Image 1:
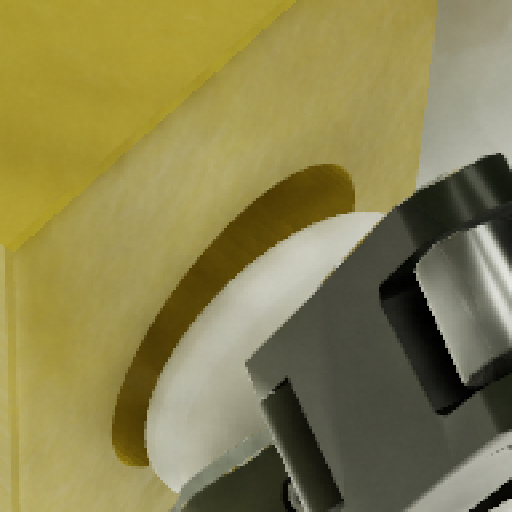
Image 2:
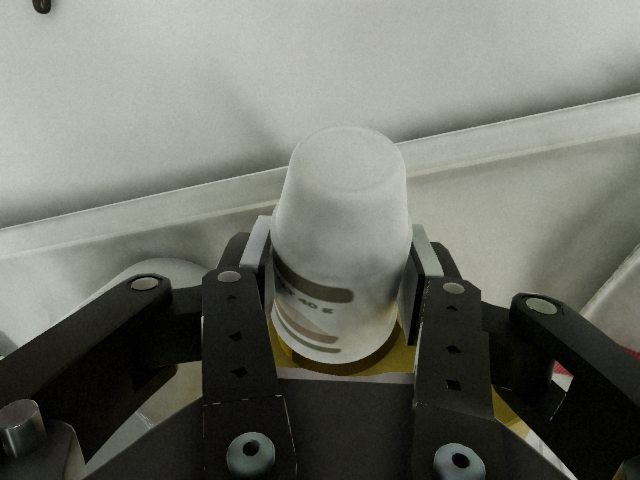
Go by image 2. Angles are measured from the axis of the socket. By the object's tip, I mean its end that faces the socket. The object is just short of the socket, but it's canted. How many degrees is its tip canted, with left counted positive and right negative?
+11°
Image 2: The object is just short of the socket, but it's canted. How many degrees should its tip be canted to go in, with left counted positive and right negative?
-11°
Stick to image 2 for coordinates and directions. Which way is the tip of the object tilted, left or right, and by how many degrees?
Left, 11 degrees
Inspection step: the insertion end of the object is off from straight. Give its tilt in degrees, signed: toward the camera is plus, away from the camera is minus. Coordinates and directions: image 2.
-3°
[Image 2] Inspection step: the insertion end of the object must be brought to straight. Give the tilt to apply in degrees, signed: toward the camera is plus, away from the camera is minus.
3°
